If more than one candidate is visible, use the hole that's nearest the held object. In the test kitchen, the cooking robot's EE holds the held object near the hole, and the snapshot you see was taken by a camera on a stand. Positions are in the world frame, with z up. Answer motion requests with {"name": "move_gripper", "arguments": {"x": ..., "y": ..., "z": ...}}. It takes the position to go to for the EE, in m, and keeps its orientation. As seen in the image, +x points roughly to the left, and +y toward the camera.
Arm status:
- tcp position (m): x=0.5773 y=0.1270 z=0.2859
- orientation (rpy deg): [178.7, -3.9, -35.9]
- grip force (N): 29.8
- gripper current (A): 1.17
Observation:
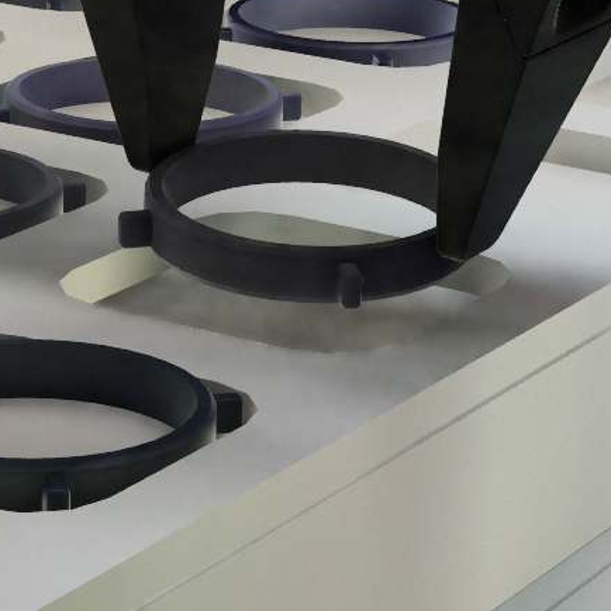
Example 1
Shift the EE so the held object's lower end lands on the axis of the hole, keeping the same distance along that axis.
{"name": "move_gripper", "arguments": {"x": 0.5802, "y": 0.1285, "z": 0.2859}}
